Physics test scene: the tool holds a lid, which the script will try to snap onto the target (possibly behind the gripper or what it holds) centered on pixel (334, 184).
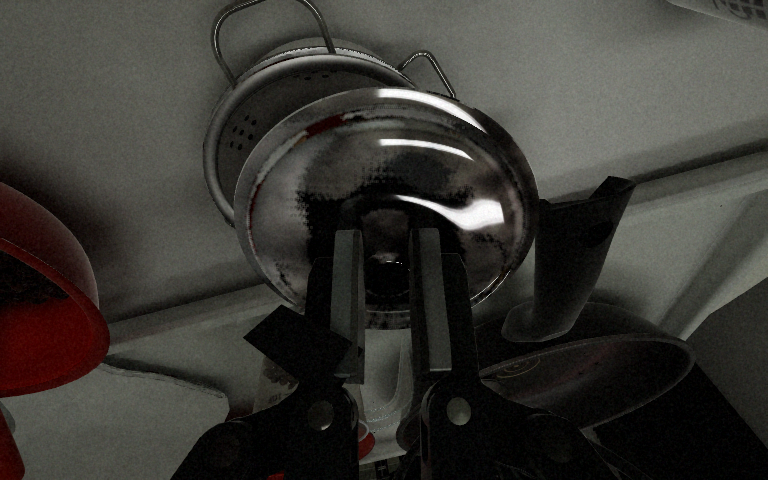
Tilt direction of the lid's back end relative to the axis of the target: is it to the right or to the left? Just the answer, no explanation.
left
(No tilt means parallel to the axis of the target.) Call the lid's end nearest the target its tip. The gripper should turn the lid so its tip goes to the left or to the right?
So the tip goes to the left.
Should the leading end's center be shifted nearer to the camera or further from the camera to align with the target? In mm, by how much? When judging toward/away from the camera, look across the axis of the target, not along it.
3.8 mm further
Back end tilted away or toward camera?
toward
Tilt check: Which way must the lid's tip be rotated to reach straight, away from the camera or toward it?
The tip must be rotated 5° toward the camera.
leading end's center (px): (386, 239)
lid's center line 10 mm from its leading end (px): (387, 260)
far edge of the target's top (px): (350, 262)
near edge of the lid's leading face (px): (375, 85)
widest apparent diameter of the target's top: 250 px
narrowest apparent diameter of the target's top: 208 px
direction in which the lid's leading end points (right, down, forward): [-0.01, -0.65, 0.76]
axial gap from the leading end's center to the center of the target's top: 40.6 mm
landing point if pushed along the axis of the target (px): (371, 171)
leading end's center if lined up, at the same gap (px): (340, 254)
